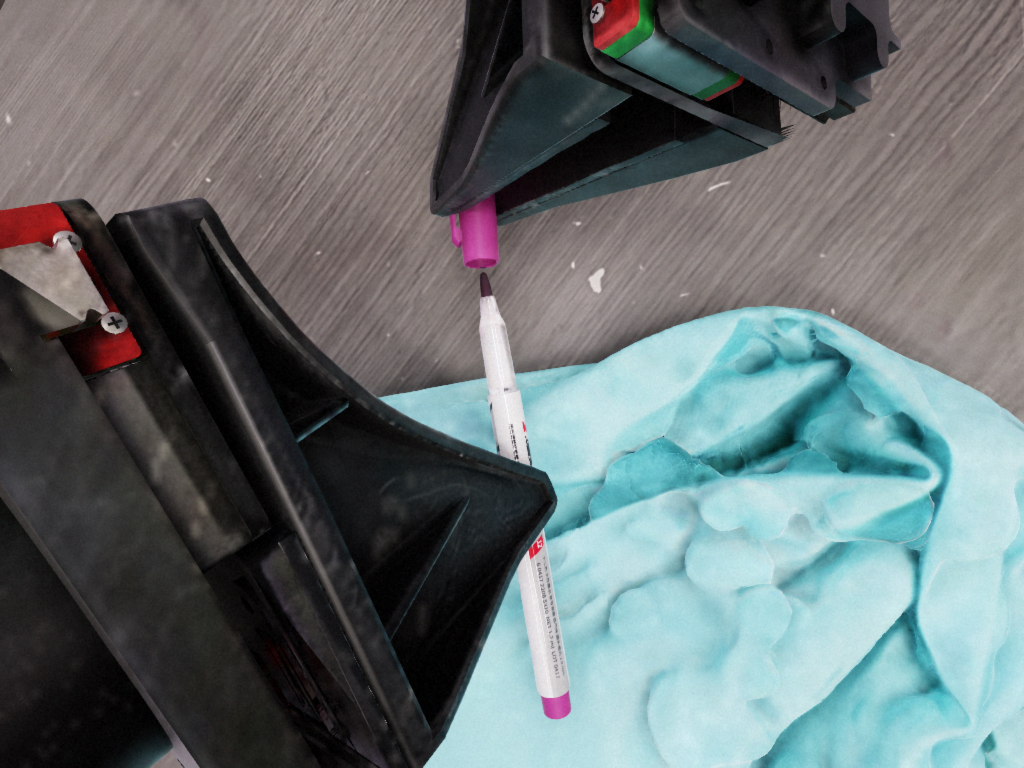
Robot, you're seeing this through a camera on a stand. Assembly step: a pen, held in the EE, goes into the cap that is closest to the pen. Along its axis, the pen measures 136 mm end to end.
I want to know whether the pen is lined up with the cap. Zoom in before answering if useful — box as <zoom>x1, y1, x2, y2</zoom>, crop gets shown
<zoom>430, 230, 570, 370</zoom>
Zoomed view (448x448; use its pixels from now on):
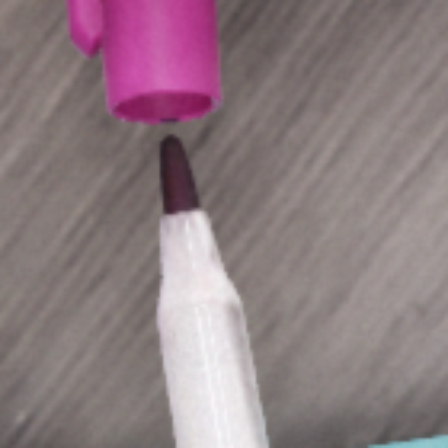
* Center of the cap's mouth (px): [164, 108]
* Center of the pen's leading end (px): [169, 135]
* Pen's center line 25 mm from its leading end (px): [214, 400]
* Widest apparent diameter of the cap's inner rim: 96 px
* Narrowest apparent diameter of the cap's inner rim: 27 px
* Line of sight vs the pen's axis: 81°
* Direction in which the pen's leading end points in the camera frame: [-0.17, -0.98, -0.05]
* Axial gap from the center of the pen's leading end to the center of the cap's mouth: 3 mm
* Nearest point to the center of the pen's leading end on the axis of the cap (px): [167, 136]
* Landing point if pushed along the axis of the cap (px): [167, 107]

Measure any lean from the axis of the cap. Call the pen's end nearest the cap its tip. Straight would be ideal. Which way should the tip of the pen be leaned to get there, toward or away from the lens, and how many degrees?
Away from the lens, 6°

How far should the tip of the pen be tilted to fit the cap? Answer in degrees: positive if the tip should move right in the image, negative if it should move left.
+5°

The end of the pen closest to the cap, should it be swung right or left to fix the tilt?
It should be swung right.

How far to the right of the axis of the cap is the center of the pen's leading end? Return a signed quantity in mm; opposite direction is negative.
0

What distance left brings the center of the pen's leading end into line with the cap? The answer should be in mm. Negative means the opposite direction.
0

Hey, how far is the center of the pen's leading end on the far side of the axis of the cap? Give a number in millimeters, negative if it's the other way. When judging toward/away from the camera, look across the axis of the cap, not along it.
0
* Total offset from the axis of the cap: 0 mm
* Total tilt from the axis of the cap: 8°
